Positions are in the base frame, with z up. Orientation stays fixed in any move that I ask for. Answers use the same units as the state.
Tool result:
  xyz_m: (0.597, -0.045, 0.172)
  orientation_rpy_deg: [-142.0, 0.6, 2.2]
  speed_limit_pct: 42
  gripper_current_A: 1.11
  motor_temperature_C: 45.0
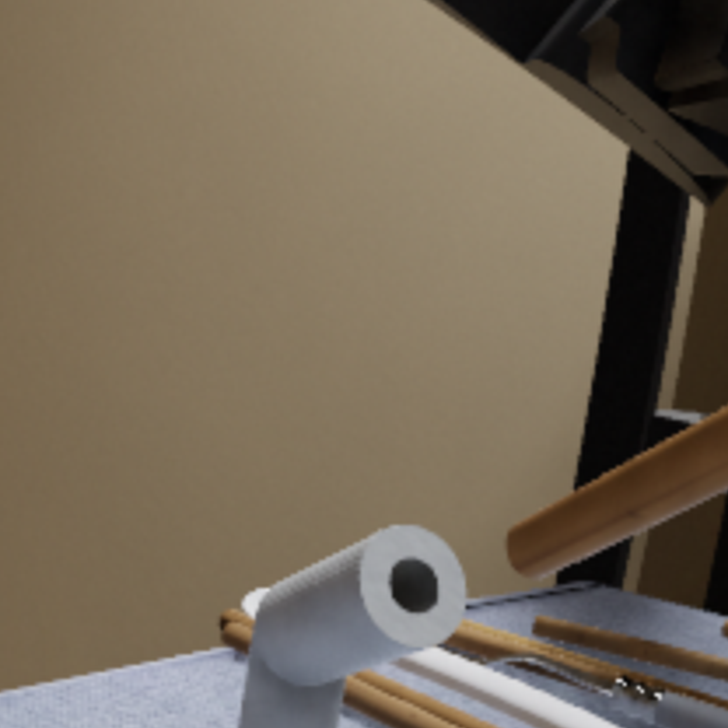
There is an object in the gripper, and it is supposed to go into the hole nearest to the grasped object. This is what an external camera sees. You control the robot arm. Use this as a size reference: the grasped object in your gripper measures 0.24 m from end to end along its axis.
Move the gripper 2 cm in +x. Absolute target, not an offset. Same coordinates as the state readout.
(0.617, -0.045, 0.172)
